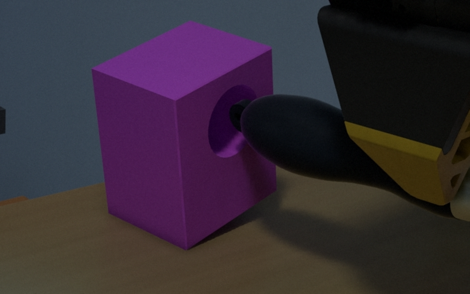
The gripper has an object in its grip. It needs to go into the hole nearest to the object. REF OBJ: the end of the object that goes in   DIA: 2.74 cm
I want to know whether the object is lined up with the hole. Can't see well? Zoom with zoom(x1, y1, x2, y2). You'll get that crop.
zoom(130, 10, 370, 250)
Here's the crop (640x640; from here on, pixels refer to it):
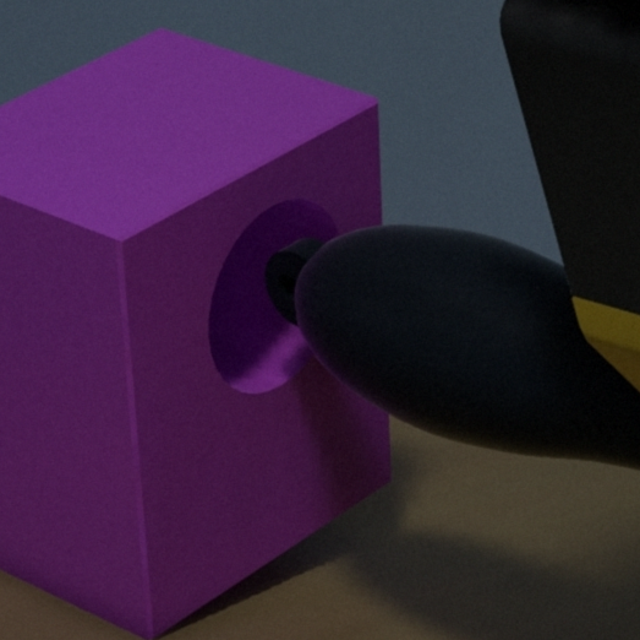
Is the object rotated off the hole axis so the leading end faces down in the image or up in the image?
Down
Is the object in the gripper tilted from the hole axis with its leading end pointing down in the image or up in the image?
Down
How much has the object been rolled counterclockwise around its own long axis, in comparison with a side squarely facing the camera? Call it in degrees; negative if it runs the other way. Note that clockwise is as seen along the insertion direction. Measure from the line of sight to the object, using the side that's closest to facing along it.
35
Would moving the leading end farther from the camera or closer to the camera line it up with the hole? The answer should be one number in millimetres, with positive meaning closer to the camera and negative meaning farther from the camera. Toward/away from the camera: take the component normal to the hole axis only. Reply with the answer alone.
-3.1
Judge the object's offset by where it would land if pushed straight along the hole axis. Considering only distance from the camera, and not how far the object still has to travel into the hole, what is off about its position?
It is too close to the camera
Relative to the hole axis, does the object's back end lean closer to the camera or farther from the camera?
Closer
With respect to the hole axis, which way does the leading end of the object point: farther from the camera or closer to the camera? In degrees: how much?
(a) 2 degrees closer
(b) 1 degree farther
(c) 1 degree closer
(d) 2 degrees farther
d
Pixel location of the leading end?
(276, 272)
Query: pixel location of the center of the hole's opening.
(277, 296)
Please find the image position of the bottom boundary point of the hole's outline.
(241, 391)
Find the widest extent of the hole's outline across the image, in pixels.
202
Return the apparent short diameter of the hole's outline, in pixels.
121
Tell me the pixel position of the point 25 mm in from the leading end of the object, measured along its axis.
(409, 317)
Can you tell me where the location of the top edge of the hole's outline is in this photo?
(313, 201)
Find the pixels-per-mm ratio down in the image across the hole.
6.9
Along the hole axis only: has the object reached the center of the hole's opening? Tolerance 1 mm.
Yes
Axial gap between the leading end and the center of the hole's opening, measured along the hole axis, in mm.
0.7 mm
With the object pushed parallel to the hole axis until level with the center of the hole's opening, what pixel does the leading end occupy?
(273, 271)
